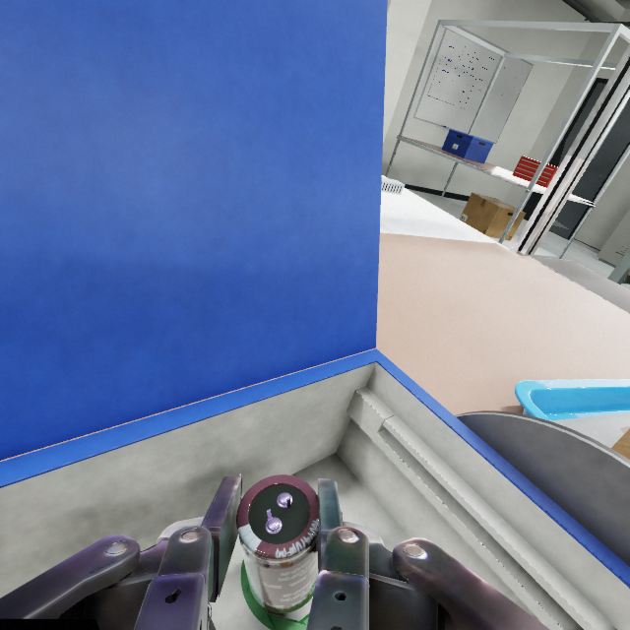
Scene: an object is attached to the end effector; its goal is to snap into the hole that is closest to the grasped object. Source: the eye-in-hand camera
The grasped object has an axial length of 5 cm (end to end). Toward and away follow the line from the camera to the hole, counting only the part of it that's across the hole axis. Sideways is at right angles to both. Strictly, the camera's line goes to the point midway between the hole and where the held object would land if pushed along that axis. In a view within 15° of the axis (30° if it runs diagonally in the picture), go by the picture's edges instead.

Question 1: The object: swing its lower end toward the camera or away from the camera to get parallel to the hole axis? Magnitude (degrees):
toward, 8 degrees
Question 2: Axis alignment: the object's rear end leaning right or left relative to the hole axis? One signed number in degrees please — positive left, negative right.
13
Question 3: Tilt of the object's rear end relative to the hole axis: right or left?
left
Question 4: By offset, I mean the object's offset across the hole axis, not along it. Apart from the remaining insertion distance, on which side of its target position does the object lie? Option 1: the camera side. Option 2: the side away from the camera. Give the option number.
1
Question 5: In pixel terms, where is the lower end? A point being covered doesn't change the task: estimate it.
(285, 571)
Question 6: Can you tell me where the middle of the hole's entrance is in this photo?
(290, 573)
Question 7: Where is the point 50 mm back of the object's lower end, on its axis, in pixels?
(278, 505)
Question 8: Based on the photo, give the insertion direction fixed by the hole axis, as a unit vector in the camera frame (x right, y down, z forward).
[-0.26, 0.83, 0.50]
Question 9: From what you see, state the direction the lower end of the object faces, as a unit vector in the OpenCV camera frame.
[0.00, 0.83, 0.55]
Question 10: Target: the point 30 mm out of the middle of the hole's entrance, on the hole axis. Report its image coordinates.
(308, 536)
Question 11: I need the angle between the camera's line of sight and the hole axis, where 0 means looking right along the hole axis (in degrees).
28 degrees
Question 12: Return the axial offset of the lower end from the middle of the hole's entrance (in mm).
6.2 mm
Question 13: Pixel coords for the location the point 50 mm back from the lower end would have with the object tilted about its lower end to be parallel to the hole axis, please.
(316, 502)
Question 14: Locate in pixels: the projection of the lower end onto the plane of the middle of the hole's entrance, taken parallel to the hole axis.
(281, 578)
